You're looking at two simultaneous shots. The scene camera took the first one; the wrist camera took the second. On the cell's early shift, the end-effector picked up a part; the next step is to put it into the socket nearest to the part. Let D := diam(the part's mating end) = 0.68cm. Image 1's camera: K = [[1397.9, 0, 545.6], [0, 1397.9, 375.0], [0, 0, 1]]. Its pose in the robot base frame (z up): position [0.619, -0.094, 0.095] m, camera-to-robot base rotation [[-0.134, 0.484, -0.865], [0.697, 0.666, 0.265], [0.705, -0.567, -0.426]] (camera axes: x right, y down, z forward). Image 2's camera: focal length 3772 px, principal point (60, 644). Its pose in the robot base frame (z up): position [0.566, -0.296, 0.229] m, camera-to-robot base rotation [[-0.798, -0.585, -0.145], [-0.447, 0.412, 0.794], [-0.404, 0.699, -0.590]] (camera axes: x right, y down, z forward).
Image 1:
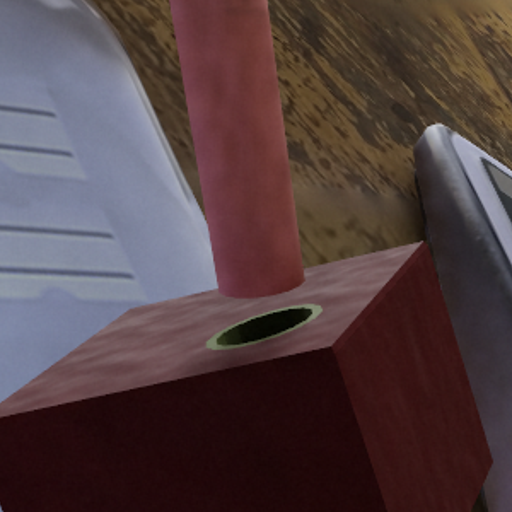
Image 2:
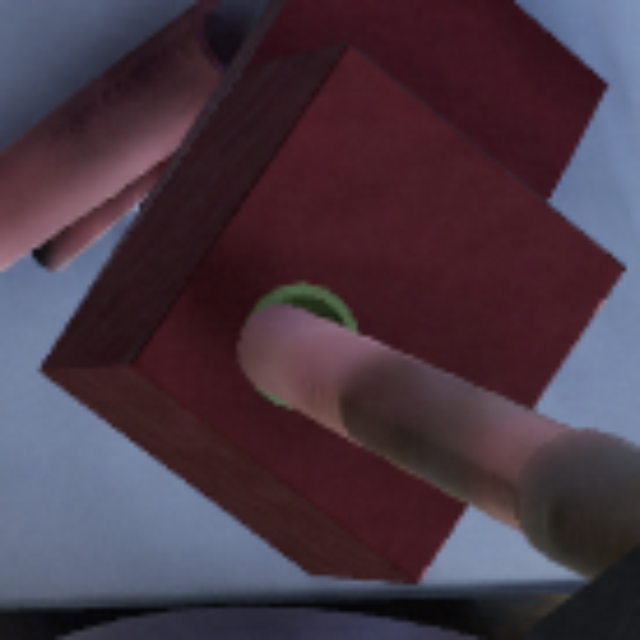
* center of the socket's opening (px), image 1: (264, 326)
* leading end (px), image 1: (263, 296)
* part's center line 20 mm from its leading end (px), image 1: (223, 38)
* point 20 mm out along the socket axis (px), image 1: (180, 85)
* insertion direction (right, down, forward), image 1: [0.26, 0.92, 0.31]
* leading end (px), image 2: (277, 346)
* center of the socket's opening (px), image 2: (301, 346)
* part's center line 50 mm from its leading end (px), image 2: (468, 441)
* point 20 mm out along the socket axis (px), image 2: (404, 339)
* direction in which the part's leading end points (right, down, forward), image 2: [-0.19, -0.20, 0.96]
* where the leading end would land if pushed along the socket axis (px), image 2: (262, 347)
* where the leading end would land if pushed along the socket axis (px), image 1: (275, 331)
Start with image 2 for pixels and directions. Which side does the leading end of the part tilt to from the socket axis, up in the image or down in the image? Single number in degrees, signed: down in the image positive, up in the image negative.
-7.9
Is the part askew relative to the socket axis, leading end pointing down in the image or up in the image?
up
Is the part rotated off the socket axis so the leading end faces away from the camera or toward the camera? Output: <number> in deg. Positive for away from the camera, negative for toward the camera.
7.9
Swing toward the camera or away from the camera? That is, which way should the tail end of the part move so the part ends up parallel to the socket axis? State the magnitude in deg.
away, 7.9°
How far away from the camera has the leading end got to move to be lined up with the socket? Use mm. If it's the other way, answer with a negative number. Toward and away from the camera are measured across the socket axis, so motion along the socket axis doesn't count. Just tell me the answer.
3.2
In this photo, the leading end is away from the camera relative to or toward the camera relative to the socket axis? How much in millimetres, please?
toward, 3.2 mm
